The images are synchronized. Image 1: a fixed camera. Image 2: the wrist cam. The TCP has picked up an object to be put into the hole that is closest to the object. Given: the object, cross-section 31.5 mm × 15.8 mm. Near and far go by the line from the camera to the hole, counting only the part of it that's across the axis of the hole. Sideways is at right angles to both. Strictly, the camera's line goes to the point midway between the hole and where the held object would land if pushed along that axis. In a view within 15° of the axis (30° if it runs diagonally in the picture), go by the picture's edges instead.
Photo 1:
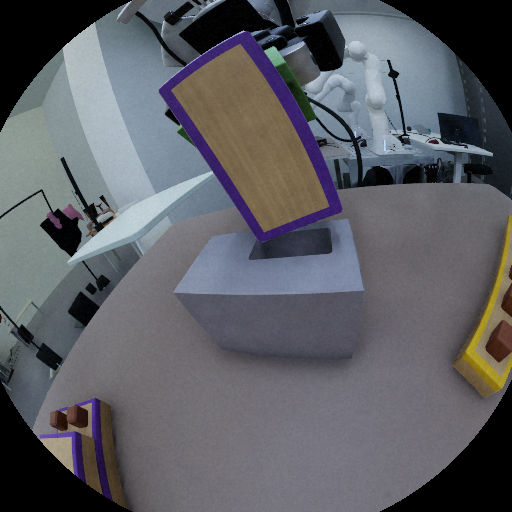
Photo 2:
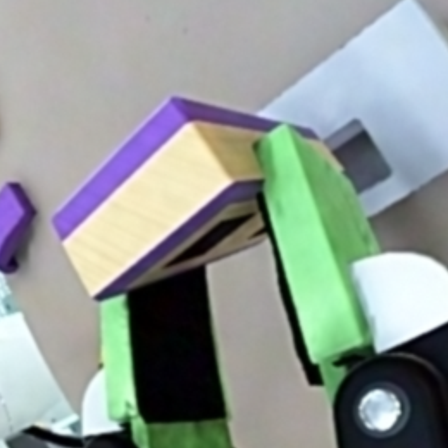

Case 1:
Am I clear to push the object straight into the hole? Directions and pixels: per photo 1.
No. Tilt the object's back end 12° right, pivoting on its leading end. Roll it 8° clockwise, as seen from its back end. Shift the object 5.4 mm left and 4.2 mm to the far side. Then guide it straight in.

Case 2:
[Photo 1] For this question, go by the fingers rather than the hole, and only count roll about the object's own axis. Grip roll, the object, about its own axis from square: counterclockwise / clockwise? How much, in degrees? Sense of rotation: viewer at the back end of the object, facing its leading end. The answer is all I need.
9° counterclockwise
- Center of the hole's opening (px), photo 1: [290, 243]
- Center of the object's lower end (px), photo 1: [299, 218]
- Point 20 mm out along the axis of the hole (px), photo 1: [279, 199]
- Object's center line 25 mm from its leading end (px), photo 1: [267, 157]
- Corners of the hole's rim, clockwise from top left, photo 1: [258, 235], [330, 227], [332, 253], [247, 260]
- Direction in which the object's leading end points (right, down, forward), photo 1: [0.49, 0.71, 0.51]
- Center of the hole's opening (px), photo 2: [326, 177]
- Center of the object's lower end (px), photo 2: [283, 187]
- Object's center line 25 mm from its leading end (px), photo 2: [243, 193]
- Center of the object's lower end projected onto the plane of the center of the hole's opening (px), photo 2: [304, 179]
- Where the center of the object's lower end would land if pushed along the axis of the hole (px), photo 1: [304, 245]
